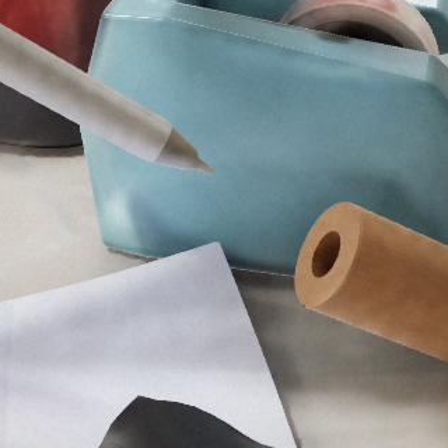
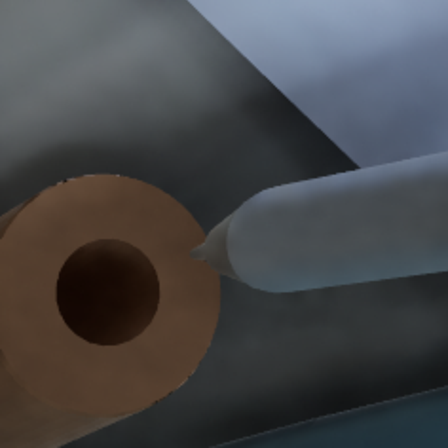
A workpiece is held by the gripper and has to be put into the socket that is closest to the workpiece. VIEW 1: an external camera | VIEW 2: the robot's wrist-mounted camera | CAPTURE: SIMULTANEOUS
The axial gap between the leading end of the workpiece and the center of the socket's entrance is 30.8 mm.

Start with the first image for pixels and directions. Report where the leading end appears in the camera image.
(213, 172)

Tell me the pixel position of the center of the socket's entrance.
(325, 254)

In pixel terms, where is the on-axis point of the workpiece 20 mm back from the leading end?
(118, 119)

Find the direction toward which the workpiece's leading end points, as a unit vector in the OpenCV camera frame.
[0.85, 0.45, 0.28]

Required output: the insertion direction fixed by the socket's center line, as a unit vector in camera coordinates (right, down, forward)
[0.85, 0.33, 0.40]

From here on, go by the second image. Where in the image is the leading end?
(193, 254)

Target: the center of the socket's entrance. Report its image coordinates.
(108, 291)

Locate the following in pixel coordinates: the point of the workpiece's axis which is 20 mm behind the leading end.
(335, 230)

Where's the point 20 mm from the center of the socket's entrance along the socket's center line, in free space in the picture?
(208, 239)

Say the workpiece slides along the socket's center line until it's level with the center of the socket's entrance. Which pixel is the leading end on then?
(36, 335)

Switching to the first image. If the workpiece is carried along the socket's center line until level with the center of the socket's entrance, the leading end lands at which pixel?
(348, 231)

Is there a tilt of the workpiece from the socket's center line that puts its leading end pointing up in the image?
No

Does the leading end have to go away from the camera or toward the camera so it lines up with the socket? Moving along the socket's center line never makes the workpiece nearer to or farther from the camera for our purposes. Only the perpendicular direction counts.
Away

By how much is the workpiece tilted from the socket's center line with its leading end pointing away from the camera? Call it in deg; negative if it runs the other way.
-8

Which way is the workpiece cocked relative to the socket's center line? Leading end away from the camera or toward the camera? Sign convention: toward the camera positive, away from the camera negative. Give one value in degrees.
8

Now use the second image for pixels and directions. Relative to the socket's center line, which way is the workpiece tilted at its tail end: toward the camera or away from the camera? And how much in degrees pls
1° away

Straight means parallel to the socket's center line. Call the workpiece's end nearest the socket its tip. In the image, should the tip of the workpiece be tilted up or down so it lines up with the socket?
down

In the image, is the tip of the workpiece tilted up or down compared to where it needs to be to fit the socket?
up
